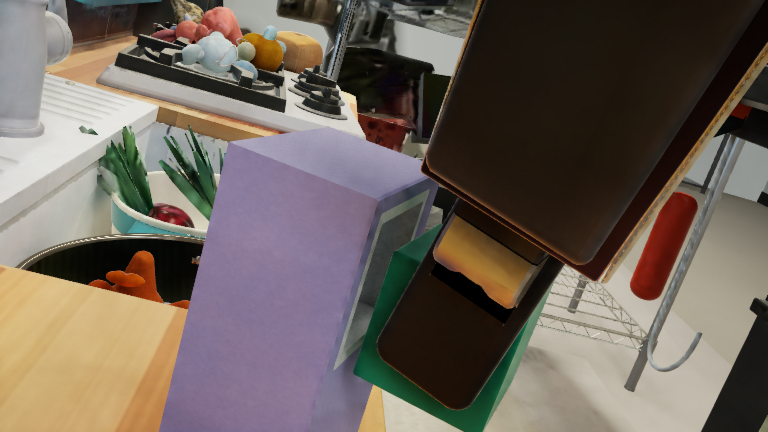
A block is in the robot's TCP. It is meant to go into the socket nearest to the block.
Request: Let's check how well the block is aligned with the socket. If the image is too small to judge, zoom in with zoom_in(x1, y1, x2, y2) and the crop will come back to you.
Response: zoom_in(270, 92, 610, 432)
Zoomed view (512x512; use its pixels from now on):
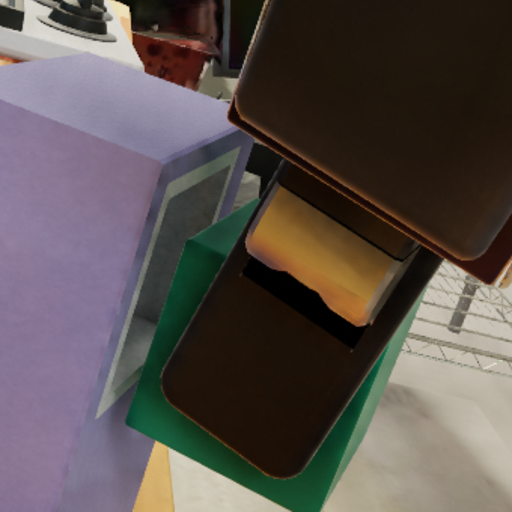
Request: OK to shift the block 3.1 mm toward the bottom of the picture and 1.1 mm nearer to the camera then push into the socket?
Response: No. That move goes the wrong way. Swing the block's tail end 3° toward the top of the picture and 2° further from the camera, pivoting on its leading end. Turn it 2° clockwise, as seen from its tail end. Move the block 3.1 mm toward the top of the picture and 1.1 mm nearer to the camera. Then slide it straight in.
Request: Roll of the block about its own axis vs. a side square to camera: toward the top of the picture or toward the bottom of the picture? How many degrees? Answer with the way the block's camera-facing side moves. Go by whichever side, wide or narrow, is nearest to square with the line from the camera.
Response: down, 24°
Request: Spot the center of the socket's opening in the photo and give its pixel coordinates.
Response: (173,273)
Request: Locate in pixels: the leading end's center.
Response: (192,304)
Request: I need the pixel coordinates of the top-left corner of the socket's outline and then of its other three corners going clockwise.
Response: (168,199), (231,164), (176,333), (107,397)
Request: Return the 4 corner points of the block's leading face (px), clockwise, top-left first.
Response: (184,238), (255,195), (198,356), (121,425)
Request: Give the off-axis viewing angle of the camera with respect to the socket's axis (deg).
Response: 77°
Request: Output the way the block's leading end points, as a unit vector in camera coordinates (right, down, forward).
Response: [-0.87, -0.39, 0.29]
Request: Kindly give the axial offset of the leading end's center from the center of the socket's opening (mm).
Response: 4.2 mm
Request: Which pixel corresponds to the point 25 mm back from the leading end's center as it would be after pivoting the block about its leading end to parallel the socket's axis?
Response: (352,371)
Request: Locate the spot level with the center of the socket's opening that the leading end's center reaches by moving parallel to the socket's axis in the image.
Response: (166,293)
